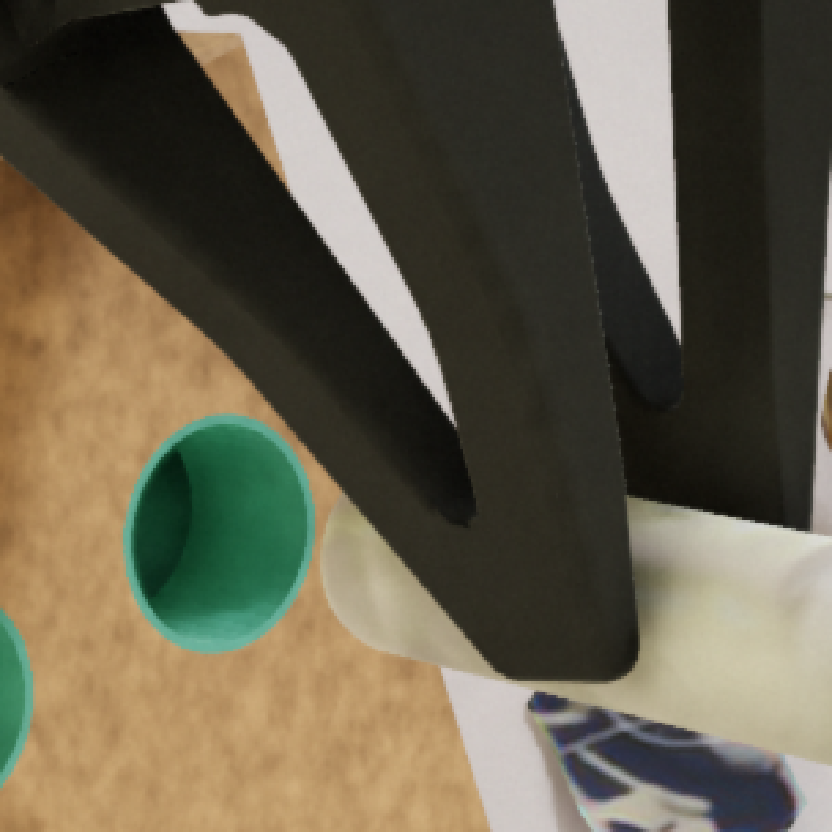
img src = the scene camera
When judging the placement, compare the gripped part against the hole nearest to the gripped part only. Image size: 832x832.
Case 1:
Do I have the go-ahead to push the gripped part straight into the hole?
Not yet. Tilt the gripped part's back end 2 degrees up in the image, pivoting on its leading end. Shift the gripped part 1.1 mm down in the image and 4.4 mm farther from the camera. Then slide it straight in.
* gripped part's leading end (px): x=381, y=547
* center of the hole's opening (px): x=220, y=533
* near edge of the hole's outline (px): x=133, y=519
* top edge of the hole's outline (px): x=239, y=425
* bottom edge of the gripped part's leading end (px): x=363, y=635
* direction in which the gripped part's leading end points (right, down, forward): [-0.59, -0.13, 0.80]
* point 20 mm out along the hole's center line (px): x=367, y=559
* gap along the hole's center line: 26.8 mm
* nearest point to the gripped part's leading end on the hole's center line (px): x=419, y=568
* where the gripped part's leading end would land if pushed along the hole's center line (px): x=182, y=513
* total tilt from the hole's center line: 2 degrees
